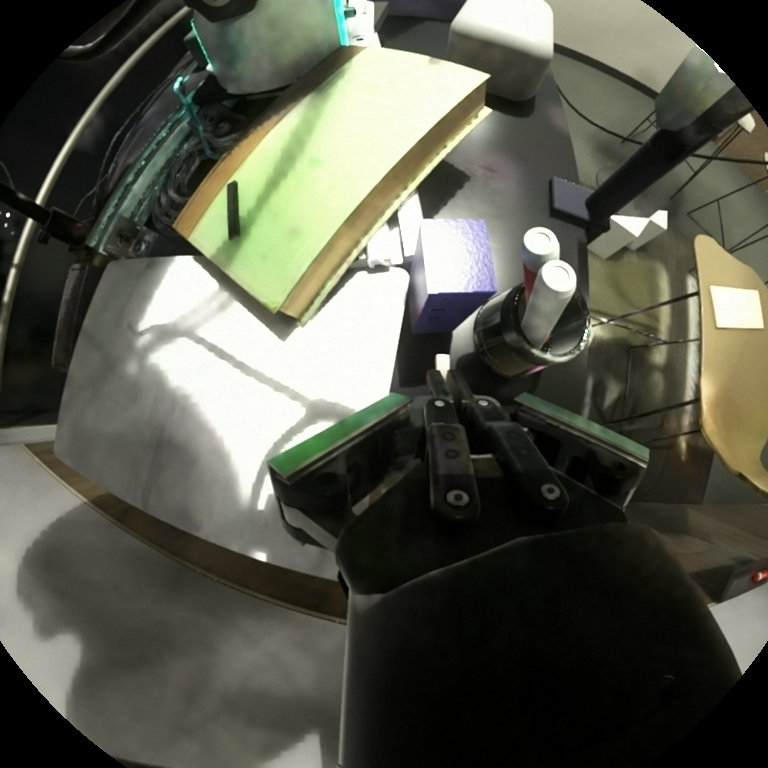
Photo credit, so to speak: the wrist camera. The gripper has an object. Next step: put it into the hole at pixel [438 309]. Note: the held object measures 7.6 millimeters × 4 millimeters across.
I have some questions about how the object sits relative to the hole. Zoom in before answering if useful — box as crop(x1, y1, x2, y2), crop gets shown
crop(390, 300, 490, 400)
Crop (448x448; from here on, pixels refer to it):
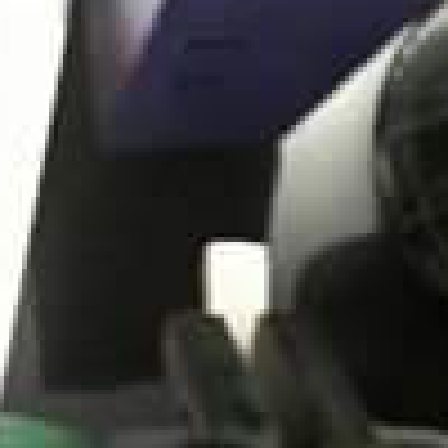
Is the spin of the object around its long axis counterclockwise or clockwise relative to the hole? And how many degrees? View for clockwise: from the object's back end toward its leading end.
Can't tell exactly from this view: probably between 29.0° clockwise and 5.0° counterclockwise. A closer look or another angle would help.
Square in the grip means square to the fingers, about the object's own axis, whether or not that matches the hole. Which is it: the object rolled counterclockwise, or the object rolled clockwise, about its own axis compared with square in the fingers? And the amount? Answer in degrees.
Unclear from this view: somewhere between 9.0° clockwise and 25.0° counterclockwise. A closer look or another angle would help.
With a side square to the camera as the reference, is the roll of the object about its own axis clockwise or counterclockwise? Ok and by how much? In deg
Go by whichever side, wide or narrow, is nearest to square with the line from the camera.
Hard to tell from this view: somewhere between 35.0° clockwise and 1.0° clockwise. A closer look or another angle would help.
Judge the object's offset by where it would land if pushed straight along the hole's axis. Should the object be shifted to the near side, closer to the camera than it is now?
Yes
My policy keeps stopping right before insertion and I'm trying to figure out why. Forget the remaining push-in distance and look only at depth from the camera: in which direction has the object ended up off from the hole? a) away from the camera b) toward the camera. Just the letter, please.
a
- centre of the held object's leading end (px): [235, 246]
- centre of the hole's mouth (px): [218, 43]
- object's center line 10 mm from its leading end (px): [234, 328]
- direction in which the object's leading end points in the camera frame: [0.02, -1.00, 0.00]
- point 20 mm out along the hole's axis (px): [234, 211]
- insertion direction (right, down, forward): [-0.07, -1.00, 0.02]
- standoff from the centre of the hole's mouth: 23 mm
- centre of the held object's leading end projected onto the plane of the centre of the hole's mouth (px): [218, 61]
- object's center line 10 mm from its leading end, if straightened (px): [242, 328]
